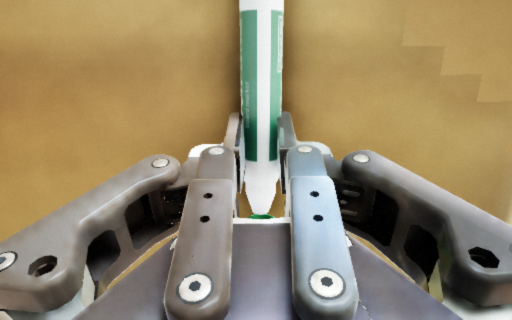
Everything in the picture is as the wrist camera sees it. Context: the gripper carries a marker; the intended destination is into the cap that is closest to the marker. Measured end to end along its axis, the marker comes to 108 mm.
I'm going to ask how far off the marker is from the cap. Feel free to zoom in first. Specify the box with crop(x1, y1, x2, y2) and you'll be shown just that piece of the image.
crop(200, 120, 330, 250)
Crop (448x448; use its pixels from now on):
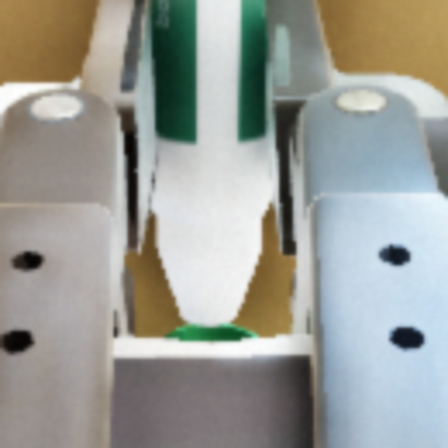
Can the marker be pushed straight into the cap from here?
Yes. It's lined up and straight, so slide it straight in.
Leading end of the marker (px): [208, 312]
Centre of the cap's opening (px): [211, 348]
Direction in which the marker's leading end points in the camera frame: [0.00, 0.95, 0.31]
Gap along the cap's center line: 5.7 mm
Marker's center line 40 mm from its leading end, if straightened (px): [211, 41]
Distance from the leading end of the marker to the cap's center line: 0.5 mm
